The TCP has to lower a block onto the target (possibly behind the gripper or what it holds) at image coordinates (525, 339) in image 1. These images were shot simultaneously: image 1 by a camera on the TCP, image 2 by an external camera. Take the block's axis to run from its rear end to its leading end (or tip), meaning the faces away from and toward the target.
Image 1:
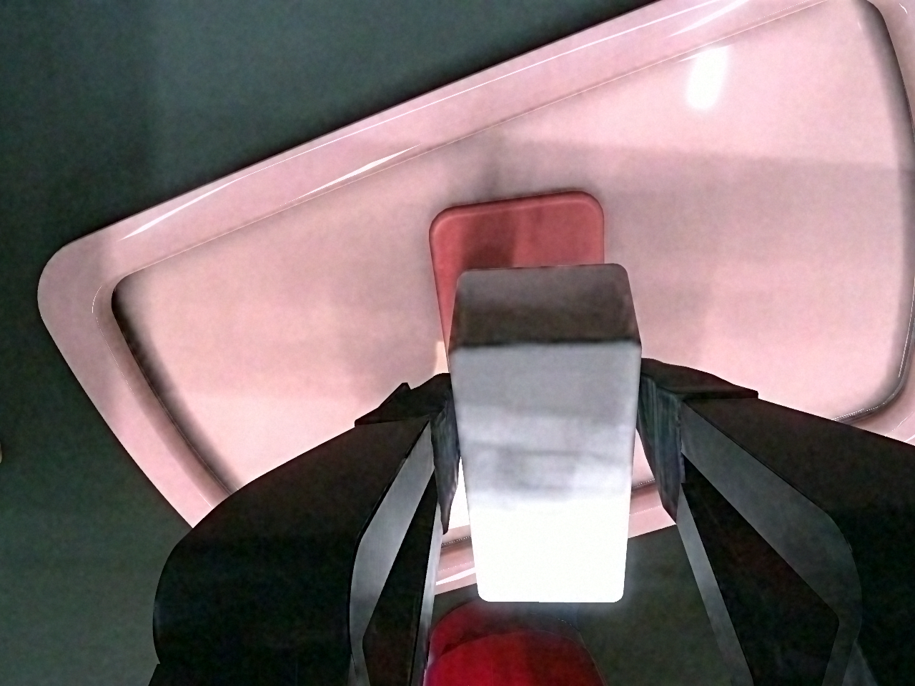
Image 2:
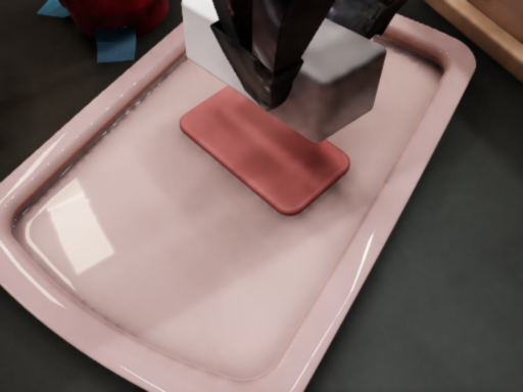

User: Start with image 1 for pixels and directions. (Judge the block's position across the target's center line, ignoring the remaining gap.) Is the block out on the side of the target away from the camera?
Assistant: No
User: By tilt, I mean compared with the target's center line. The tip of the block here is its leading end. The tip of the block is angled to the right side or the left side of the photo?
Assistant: It is angled to the right side.
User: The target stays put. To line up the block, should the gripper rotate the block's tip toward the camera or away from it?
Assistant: Rotate the tip 3° away from the camera.
